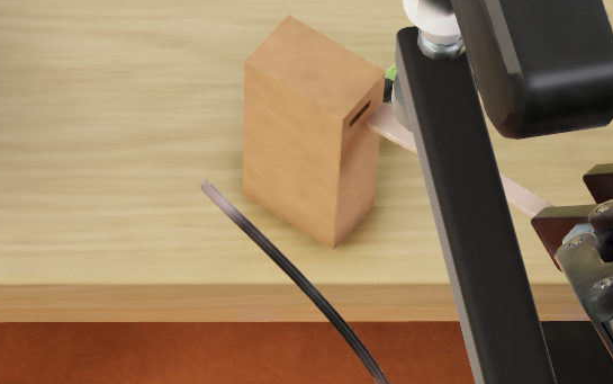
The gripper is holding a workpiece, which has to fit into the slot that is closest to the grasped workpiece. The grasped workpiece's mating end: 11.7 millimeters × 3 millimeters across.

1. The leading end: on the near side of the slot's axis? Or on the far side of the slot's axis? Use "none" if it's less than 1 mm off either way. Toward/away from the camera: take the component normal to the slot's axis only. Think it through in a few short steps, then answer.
Leading end at (373, 112), slot at (360, 113)
Gap along the axis ≈ 1.0 mm
Pushed straight in, it lands at (370, 110)
Its miss has a component of 7.9 px to the far side
Scale that way ≈ 0.91 px/mm
Offset = 7.9 / 0.91 = 8.7 mm
So: far side

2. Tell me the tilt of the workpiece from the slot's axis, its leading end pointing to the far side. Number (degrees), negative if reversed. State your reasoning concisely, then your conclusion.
If it were straight, the workpiece would be seen about 72° from end-on
It's seen about 72° from end-on
Its back end leans 72 - 72 = 0°
So: 0

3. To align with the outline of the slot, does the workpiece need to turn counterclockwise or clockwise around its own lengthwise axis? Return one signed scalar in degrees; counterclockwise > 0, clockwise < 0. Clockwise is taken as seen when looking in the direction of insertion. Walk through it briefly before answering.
Across its leading end, its midline runs from (364, 122) to (382, 102)
Matched to the slot, that would run from (364, 122) to (382, 102)
So it's rolled about 0°
So: 0

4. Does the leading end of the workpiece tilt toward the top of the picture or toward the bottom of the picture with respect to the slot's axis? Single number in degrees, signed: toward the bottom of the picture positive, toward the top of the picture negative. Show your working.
Leading end at (373, 112)
50 mm back along its center line: (496, 184)
If it were straight, that would be at (495, 184)
The difference has a component of 0.7 px toward the top of the picture
At about 2.99 px/mm, that's 0.7 / 2.99 = 0.2 mm
Its back end leans asin(0.2 / 50) = 0° that way
So: 0

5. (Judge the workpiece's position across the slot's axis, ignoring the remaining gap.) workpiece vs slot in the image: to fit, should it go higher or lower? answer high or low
low

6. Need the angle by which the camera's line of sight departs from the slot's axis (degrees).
72

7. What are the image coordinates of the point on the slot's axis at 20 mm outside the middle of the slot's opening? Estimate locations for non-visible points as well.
(408, 142)

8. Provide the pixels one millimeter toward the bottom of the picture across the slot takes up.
3.0
